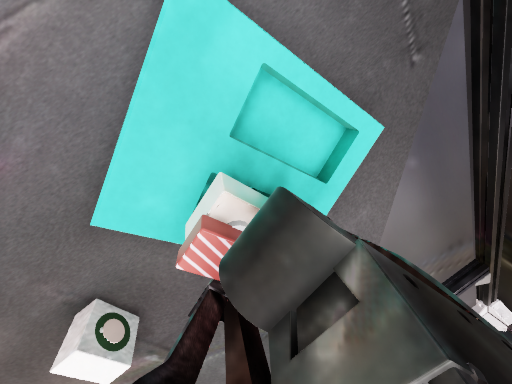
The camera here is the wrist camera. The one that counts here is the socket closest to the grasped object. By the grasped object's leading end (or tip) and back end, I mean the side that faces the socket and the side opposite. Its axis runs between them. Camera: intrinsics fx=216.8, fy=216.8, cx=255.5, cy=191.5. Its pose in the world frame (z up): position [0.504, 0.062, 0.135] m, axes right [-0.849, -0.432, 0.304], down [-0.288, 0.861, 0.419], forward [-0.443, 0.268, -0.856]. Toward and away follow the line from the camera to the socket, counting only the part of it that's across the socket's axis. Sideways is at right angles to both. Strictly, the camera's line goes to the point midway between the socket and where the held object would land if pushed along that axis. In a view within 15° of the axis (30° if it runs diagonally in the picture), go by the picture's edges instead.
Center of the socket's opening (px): (252, 218)
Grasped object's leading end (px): (257, 223)
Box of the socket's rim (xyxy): [184, 171, 310, 253]
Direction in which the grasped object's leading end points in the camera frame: [-0.19, -0.48, 0.86]
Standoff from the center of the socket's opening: 12.0 mm
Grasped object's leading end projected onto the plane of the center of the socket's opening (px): (251, 213)

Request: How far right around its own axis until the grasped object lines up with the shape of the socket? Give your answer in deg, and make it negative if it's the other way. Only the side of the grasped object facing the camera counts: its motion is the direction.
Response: -6

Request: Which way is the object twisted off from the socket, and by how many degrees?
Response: Clockwise, 6°

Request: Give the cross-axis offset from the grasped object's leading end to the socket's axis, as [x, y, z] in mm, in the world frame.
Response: [-2.8, 3.4, 0.0]

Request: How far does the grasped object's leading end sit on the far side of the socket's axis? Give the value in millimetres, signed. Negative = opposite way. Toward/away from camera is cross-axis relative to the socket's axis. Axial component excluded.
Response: -4.3

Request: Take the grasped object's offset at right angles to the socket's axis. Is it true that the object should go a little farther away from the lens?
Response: Yes

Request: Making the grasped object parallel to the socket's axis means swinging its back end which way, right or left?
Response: Right

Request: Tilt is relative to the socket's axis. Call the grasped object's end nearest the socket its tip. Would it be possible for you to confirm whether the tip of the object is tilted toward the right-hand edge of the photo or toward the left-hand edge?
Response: It is tilted toward the right-hand edge.

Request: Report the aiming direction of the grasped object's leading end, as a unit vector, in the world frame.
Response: [-0.08, -0.10, -0.99]

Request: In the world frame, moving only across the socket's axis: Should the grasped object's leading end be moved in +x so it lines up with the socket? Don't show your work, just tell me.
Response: No
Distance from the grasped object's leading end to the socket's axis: 4.4 mm
